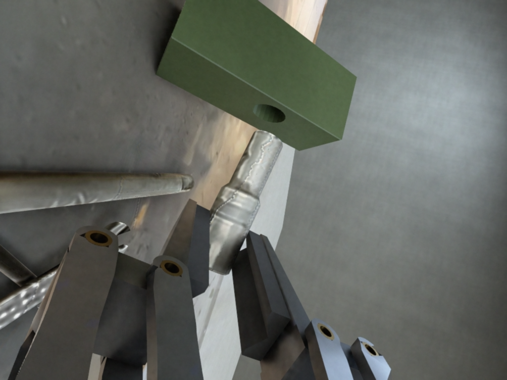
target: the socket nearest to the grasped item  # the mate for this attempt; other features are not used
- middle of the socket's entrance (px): (268, 113)
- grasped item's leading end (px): (268, 138)
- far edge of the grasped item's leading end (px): (266, 144)
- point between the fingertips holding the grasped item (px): (220, 236)
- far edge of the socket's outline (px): (266, 121)
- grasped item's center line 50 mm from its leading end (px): (229, 220)
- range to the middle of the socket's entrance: 16.3 cm
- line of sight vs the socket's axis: 63°
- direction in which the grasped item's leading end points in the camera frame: [0.42, -0.89, 0.18]
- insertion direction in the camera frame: [0.28, -0.94, 0.20]

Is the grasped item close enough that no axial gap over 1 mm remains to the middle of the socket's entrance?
no
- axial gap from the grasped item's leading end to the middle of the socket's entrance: 14 mm
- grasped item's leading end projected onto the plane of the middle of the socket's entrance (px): (275, 115)

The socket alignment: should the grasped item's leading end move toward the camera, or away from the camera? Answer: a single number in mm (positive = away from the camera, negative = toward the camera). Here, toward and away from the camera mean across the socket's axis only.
0

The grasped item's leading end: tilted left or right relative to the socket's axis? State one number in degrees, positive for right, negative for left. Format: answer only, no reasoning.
8

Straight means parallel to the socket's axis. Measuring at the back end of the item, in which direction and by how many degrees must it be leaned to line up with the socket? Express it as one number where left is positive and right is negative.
-8°
